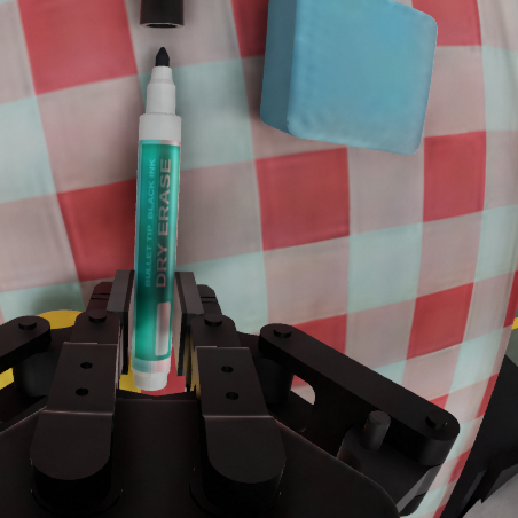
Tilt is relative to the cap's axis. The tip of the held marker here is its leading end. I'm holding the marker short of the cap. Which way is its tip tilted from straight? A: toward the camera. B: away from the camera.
B
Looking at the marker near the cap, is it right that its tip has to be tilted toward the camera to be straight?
Yes
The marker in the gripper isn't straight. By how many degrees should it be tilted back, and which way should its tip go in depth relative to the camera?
14°, tip toward the camera
